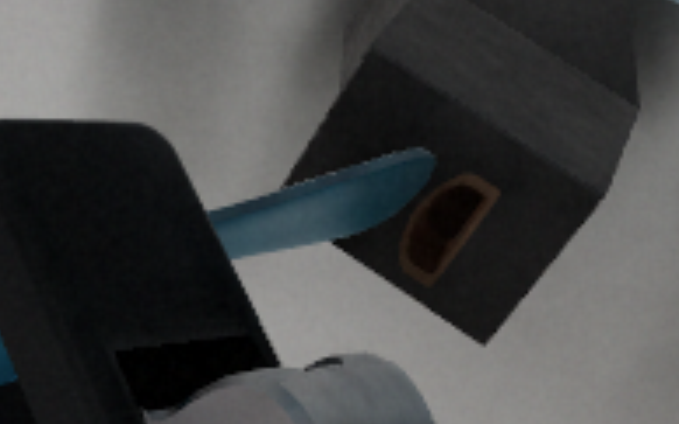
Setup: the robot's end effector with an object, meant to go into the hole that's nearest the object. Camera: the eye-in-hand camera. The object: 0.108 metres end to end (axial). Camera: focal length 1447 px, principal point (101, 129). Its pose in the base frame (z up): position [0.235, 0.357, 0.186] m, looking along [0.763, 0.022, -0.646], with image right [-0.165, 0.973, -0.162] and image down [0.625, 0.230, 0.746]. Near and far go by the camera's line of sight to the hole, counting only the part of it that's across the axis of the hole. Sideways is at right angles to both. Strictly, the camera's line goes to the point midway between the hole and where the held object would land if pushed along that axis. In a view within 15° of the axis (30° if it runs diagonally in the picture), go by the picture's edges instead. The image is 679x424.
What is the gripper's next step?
Swing the object's back end 17 degrees right and 10 degrees farther from the camera, pivoting on its leading end. Shift the object 5.8 mm right and 6.4 mm farther from the camera. Then push it straight in.

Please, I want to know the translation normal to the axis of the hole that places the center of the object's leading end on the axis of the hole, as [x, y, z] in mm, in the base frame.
[6.2, 4.5, 4.0]

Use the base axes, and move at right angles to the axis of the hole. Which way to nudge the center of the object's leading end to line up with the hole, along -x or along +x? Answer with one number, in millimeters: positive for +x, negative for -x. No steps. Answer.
+6.2

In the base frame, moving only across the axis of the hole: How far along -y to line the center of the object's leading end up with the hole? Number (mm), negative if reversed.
-4.5

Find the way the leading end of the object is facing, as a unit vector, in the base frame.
[0.45, 0.59, -0.67]

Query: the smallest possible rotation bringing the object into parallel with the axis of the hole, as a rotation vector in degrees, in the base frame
[-16, 12, -1]
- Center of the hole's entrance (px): (440, 225)
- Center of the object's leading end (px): (419, 176)
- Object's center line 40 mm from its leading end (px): (267, 212)
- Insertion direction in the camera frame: [0.45, -0.39, 0.81]
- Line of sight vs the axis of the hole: 31 degrees
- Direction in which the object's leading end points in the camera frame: [0.61, -0.08, 0.79]
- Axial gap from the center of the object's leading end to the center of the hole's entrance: 2.6 mm
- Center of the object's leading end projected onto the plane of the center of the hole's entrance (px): (424, 169)
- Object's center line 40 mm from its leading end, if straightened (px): (325, 321)
